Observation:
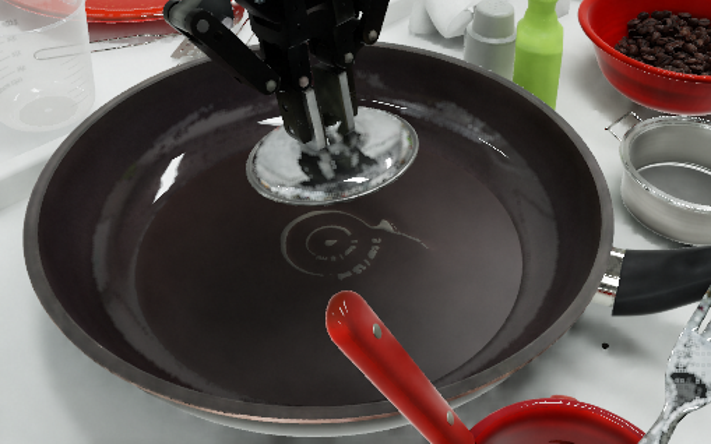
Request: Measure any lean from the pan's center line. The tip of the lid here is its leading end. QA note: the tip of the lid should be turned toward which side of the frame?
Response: Left

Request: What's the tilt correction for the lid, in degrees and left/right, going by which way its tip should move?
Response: 8.6° left

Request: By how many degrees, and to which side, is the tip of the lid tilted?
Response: 8.6° to the right

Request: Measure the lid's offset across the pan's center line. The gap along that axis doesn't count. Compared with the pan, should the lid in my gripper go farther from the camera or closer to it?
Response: It should go closer to the camera.

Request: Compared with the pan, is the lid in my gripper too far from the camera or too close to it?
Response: It's too far from the camera.

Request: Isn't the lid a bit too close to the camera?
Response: No

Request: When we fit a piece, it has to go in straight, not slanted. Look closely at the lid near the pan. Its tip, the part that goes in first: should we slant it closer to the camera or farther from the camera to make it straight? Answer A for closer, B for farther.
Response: B

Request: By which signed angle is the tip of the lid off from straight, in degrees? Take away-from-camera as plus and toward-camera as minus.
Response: -4.7°
